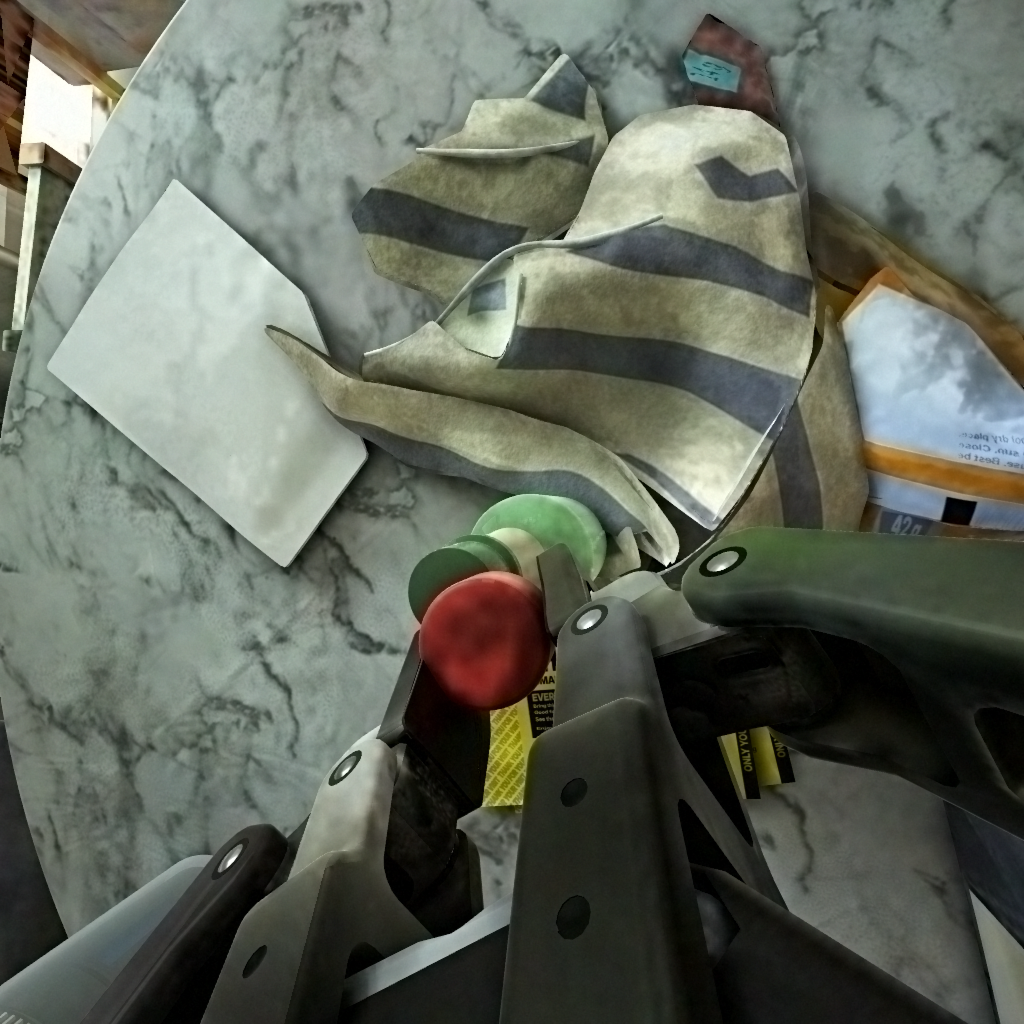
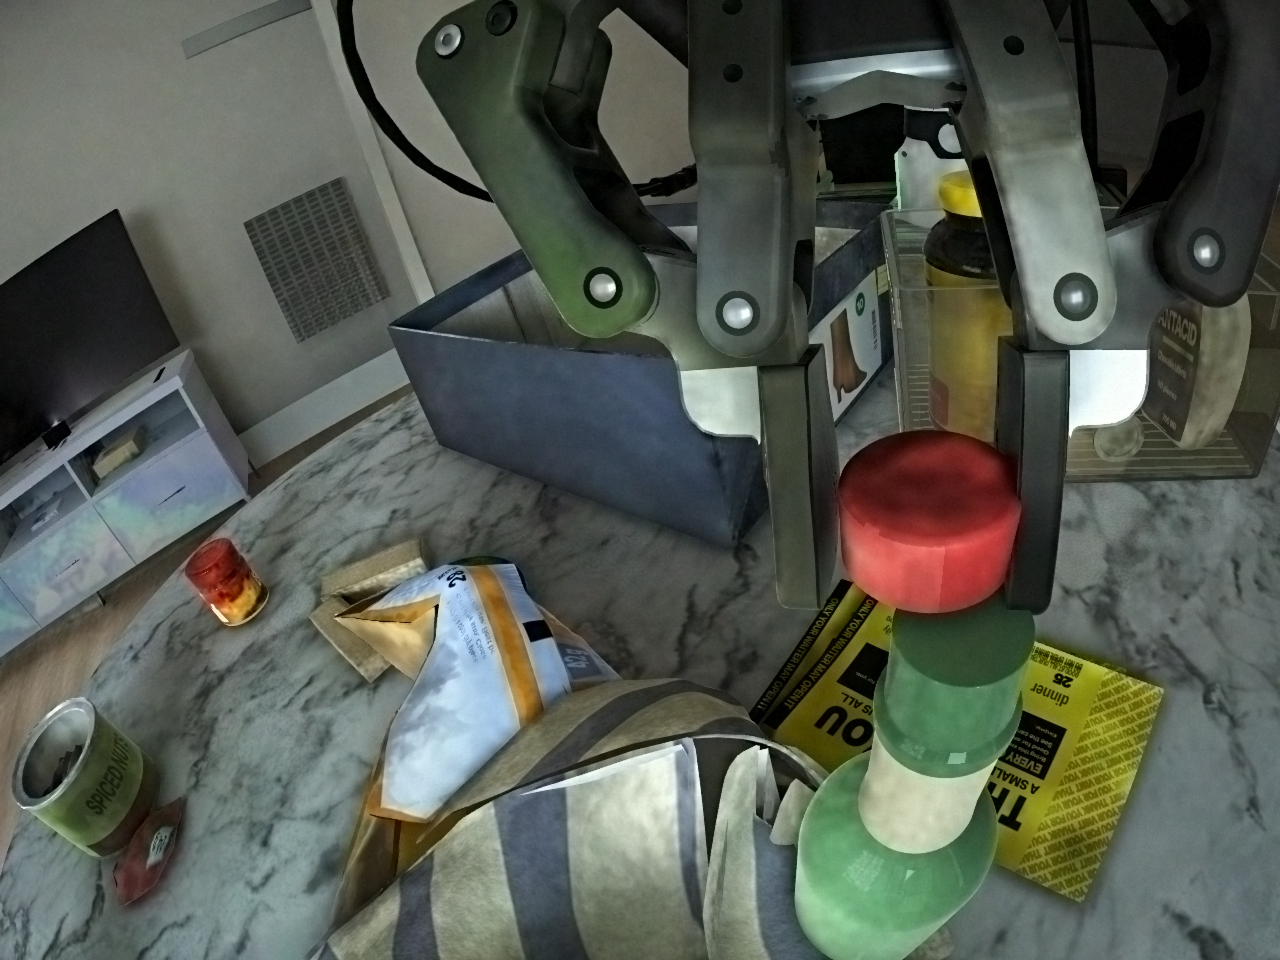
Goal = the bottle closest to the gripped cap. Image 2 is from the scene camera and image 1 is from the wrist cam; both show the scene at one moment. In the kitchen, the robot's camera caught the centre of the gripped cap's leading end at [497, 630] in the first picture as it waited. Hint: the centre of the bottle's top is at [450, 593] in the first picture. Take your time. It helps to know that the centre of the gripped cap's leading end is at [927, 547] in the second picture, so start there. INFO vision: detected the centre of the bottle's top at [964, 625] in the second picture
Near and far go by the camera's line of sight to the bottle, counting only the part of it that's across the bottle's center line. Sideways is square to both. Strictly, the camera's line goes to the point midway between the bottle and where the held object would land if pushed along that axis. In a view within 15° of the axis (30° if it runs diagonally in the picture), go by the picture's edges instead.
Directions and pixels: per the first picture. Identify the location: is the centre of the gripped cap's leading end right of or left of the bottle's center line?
right
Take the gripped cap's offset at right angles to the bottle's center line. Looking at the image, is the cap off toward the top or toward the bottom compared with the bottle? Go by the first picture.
It's off toward the bottom of the image.
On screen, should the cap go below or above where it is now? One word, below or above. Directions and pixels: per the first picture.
above
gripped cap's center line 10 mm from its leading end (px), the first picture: [485, 642]
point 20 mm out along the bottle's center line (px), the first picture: [417, 611]
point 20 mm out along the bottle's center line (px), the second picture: [980, 515]
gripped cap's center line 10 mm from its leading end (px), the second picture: [930, 496]
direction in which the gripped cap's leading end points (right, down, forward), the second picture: [0.24, 0.78, 0.57]
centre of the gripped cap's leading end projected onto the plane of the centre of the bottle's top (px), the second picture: [926, 561]
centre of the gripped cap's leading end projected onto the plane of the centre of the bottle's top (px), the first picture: [500, 627]
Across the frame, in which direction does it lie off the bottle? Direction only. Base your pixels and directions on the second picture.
left
